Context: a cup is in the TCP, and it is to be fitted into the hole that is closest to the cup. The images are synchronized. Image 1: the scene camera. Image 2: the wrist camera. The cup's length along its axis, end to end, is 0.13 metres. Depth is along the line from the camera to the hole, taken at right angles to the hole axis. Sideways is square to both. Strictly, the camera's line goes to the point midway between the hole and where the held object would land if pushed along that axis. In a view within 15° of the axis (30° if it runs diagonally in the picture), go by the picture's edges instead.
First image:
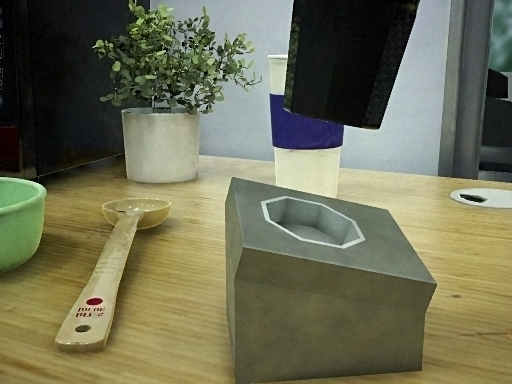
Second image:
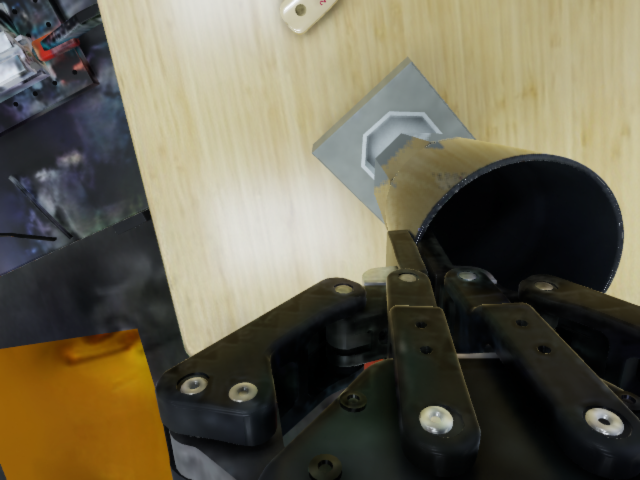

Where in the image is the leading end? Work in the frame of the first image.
[330, 119]
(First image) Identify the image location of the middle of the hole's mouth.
[312, 220]
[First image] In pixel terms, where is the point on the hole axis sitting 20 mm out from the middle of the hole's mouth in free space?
[322, 189]
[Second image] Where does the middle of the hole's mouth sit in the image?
[402, 152]
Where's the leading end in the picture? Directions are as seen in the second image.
[414, 174]
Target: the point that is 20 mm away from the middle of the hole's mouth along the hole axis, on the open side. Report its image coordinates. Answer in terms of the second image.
[405, 162]
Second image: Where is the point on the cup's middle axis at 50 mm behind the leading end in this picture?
[441, 198]
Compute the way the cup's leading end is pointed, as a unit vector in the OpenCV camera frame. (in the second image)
[-0.09, -0.38, 0.92]
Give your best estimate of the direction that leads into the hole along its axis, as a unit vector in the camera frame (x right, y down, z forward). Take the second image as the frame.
[0.03, -0.53, 0.85]
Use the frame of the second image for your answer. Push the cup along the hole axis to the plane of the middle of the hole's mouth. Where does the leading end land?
[402, 141]
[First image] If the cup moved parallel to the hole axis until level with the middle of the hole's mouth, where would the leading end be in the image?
[299, 214]
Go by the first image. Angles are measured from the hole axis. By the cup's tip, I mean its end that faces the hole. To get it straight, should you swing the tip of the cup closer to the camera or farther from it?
farther
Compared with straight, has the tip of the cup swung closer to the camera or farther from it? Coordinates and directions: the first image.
closer
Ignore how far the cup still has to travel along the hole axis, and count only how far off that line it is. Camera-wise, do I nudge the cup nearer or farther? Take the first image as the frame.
nearer
